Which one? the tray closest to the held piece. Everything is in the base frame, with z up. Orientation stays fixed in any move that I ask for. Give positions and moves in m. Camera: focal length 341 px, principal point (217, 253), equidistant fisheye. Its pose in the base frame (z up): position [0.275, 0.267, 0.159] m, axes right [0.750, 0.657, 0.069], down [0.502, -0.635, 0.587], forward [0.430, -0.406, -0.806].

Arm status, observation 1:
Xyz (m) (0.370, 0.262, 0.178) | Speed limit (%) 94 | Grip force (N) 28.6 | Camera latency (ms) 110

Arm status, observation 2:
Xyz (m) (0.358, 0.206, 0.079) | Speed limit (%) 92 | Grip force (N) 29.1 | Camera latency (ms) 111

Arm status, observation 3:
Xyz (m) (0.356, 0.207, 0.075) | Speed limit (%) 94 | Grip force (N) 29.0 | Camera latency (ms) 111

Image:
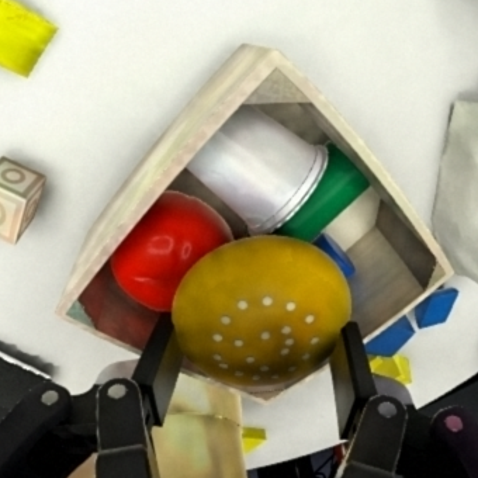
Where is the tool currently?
(0.356, 0.207, 0.075)
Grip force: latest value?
29.0 N
